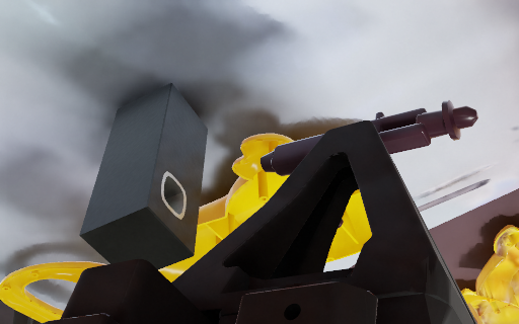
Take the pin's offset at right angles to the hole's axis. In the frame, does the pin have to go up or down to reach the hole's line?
It has to go up in the frame.

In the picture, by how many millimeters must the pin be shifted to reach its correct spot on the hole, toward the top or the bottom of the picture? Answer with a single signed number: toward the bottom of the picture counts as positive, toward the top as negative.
-2 mm

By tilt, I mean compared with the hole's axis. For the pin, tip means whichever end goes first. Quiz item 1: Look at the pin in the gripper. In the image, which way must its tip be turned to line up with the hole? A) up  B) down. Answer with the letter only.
B

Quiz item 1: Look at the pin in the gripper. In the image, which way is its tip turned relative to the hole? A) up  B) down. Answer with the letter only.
A

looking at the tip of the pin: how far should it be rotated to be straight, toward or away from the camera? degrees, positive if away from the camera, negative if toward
-11°

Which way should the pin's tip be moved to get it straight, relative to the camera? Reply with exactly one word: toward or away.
toward

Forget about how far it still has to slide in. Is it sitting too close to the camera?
Yes
